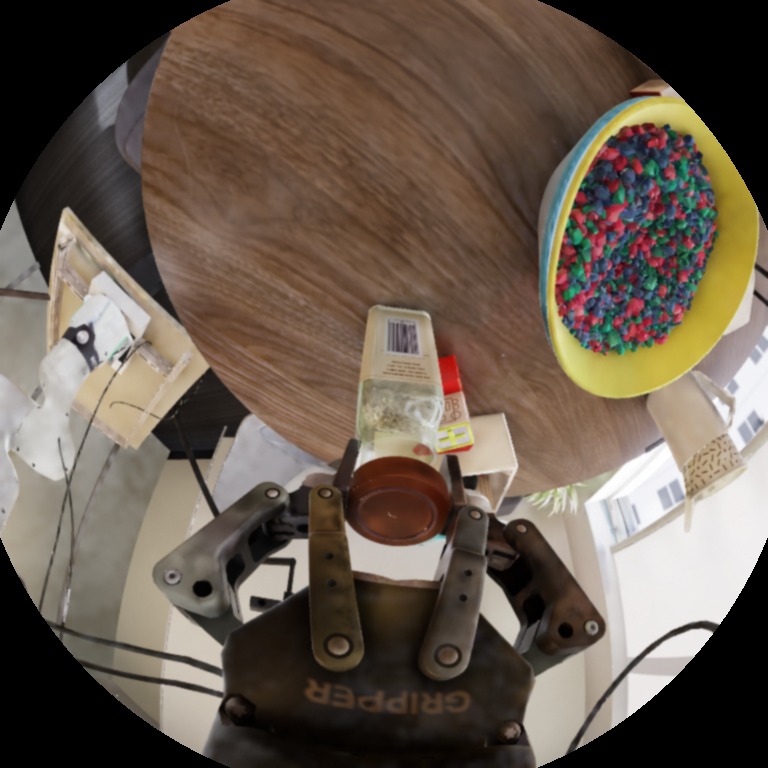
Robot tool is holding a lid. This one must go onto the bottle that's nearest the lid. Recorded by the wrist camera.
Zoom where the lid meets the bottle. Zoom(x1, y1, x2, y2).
zoom(320, 380, 480, 540)
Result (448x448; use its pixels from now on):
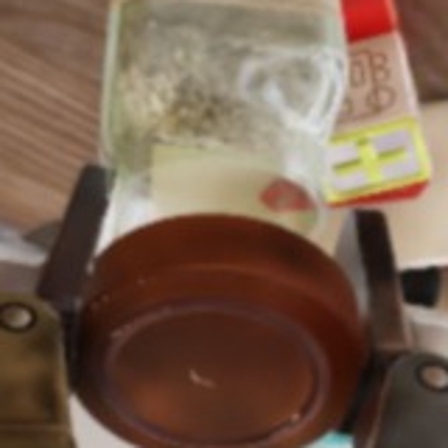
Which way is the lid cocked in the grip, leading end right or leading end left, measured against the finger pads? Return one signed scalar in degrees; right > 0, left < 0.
0
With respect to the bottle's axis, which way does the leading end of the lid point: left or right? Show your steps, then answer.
Leading end at (217, 325)
10 mm back along its center line: (213, 371)
If it were straight, that would be at (216, 384)
The difference has a component of 3.0 px left
At about 6.68 px/mm, that's 3.0 / 6.68 = 0.4 mm
Its rear end leans asin(0.4 / 10) = 2° that way, so its leading end points right
Answer: Right
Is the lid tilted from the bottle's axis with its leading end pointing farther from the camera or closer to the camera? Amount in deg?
24° farther
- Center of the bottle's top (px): (216, 220)
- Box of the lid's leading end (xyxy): [76, 212, 359, 414]
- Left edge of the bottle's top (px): (102, 219)
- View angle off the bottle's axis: 60°
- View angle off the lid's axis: 44°
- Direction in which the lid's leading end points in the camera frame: [0.08, -0.37, 0.93]
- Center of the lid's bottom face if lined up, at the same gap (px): (215, 324)
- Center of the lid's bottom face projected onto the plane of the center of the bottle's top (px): (217, 221)
